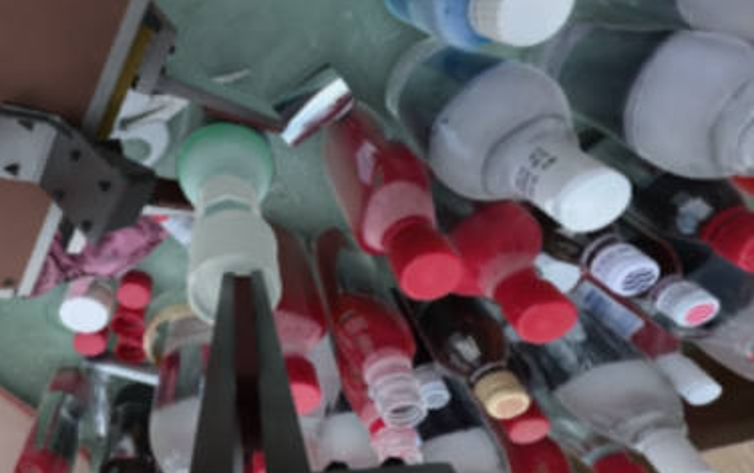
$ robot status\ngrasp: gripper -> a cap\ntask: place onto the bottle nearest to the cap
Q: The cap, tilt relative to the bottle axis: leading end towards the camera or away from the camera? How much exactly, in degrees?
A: 3° away

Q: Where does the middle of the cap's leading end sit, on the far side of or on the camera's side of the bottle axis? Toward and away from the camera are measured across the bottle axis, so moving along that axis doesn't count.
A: Far side

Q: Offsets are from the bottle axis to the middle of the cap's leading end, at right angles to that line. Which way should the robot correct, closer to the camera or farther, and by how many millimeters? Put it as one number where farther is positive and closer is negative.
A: -2.9 mm

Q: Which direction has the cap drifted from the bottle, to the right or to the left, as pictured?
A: It has drifted to the right.

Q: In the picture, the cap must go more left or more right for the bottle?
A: More left

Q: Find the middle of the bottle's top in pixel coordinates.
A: [228, 224]

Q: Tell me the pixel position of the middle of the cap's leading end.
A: [233, 244]

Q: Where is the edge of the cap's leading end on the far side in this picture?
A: [234, 279]

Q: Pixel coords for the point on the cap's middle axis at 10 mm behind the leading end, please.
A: [233, 261]

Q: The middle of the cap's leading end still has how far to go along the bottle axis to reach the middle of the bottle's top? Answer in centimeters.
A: 0.90 cm

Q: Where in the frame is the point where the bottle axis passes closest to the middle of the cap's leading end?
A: [228, 238]

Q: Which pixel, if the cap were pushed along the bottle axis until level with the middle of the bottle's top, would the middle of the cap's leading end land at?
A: [232, 230]
